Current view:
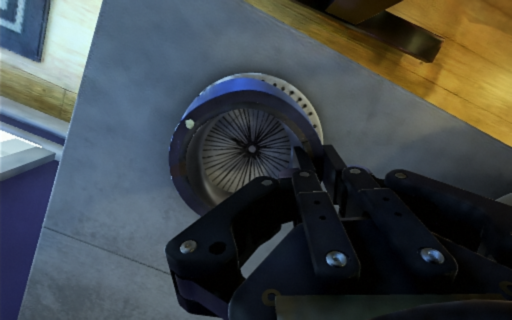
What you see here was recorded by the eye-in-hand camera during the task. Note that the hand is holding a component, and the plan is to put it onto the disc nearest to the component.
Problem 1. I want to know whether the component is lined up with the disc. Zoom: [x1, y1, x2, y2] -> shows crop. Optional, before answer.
[110, 40, 360, 290]
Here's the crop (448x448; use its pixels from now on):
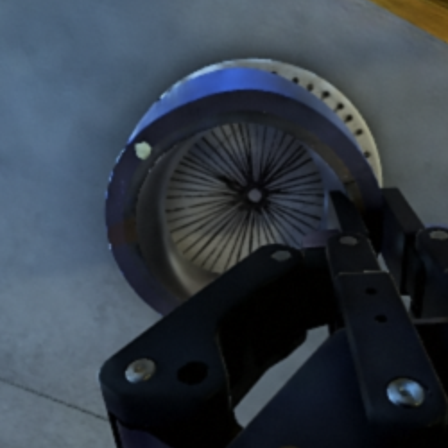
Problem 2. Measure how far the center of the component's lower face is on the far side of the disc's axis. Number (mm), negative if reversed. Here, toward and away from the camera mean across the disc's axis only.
-0.3
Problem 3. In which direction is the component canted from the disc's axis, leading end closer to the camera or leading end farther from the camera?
closer
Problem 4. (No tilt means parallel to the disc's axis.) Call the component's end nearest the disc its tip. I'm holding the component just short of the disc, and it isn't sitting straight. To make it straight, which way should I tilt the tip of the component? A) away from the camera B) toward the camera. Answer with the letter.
A
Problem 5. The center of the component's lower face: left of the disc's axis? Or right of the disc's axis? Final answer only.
left
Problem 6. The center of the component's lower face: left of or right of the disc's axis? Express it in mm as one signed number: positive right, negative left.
-2.9
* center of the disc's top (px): [253, 194]
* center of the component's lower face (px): [245, 199]
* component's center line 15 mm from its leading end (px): [243, 216]
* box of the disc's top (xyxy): [124, 59, 382, 309]
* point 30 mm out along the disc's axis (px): [251, 217]
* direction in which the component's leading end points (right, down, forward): [0.01, -0.45, 0.89]
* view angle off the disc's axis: 15 deg
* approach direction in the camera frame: [0.00, -0.30, 0.95]
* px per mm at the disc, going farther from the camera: 2.4
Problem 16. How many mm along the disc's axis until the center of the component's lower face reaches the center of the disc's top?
Unclear from this far: about 0 to 17 mm. A closer look would help.
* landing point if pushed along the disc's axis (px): [246, 193]
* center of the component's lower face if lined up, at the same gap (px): [252, 200]
